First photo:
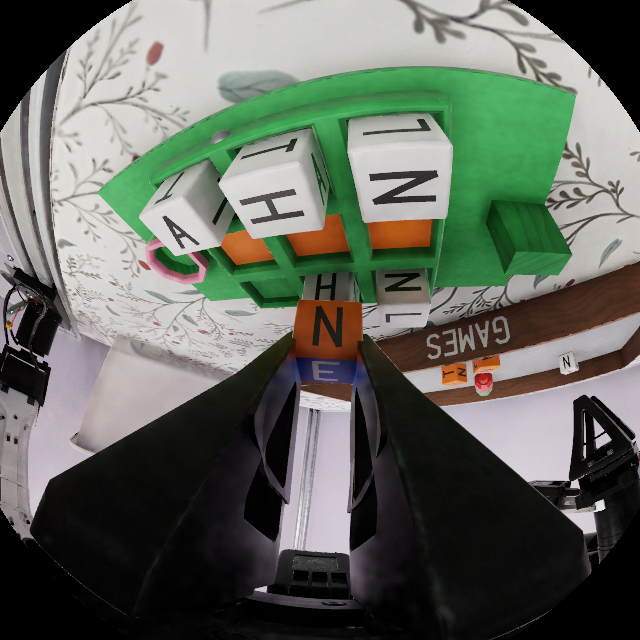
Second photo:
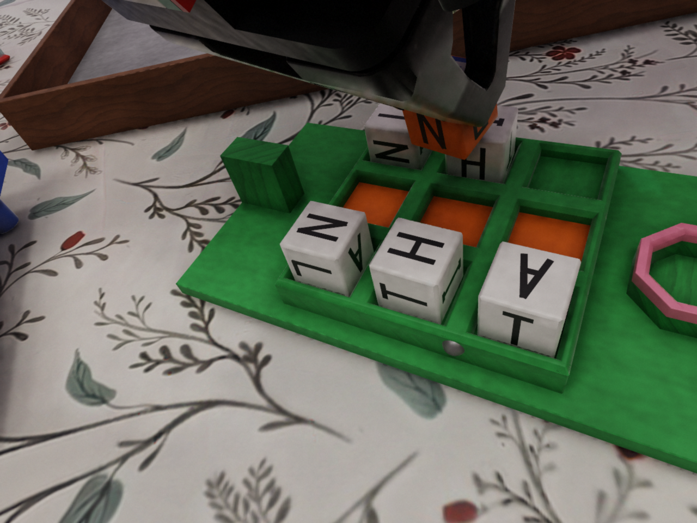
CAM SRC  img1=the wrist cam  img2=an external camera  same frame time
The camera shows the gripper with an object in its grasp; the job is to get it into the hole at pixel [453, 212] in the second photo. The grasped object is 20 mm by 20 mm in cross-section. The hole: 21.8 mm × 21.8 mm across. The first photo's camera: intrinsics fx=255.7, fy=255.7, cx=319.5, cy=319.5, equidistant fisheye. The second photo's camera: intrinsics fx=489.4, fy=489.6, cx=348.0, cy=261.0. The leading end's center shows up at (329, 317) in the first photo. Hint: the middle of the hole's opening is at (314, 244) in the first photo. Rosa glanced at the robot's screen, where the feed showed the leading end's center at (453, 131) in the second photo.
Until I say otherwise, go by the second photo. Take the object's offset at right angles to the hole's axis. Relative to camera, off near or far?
Far
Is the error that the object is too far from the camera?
Yes
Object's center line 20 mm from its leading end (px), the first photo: (326, 371)
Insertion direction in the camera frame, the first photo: [0.10, -0.90, 0.43]
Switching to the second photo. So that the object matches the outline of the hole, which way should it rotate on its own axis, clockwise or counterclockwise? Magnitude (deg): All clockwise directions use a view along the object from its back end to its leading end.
Counterclockwise, 13°
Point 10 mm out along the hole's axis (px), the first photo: (311, 267)
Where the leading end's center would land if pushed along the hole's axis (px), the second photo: (455, 183)
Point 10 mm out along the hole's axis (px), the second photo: (452, 189)
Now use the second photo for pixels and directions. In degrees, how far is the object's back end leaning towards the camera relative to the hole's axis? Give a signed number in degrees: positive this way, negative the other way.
7
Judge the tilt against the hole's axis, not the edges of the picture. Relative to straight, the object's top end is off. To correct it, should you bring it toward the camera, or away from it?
away
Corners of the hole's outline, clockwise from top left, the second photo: (431, 183), (499, 195), (477, 246), (405, 230)
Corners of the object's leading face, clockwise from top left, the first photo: (297, 297), (362, 299), (356, 334), (302, 331)
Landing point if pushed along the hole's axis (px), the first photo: (334, 267)
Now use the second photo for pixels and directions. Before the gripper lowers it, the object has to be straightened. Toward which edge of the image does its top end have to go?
Right
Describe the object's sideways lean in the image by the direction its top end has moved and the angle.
Left, 6°
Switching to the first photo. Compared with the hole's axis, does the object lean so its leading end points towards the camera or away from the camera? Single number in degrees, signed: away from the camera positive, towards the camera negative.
9
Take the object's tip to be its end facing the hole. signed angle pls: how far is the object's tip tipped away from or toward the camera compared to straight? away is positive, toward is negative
+9°
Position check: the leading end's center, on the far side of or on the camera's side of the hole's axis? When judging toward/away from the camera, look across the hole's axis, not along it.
Far side
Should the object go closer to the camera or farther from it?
Closer
